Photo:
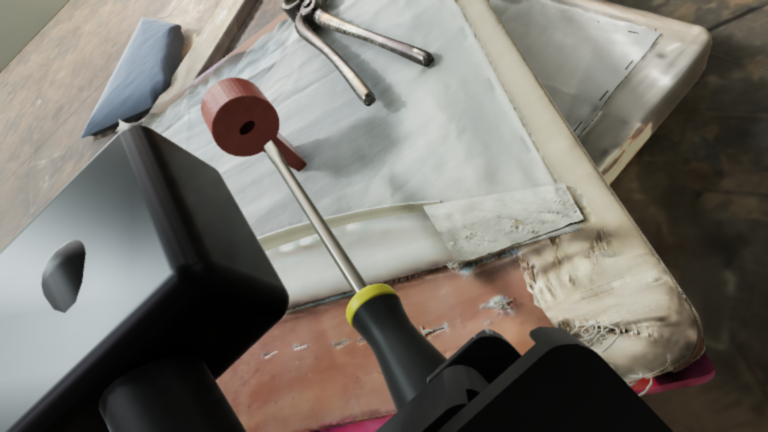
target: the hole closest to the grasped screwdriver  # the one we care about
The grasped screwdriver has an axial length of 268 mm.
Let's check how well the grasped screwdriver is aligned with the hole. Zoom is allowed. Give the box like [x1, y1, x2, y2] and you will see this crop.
[210, 100, 310, 200]
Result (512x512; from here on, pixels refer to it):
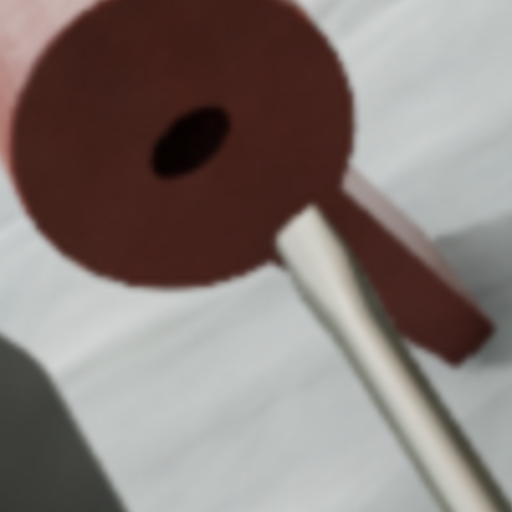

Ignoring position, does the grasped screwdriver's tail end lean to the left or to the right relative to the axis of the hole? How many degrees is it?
Left, 1 degree

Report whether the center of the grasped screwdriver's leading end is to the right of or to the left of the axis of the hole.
Right

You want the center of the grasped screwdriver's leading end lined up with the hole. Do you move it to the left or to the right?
Left
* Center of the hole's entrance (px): (190, 142)
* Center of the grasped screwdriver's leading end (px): (294, 224)
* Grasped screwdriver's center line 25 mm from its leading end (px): (354, 317)
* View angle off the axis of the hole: 31 degrees
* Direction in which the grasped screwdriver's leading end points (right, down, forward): [-0.49, -0.60, 0.64]
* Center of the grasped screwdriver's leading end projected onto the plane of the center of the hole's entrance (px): (230, 130)
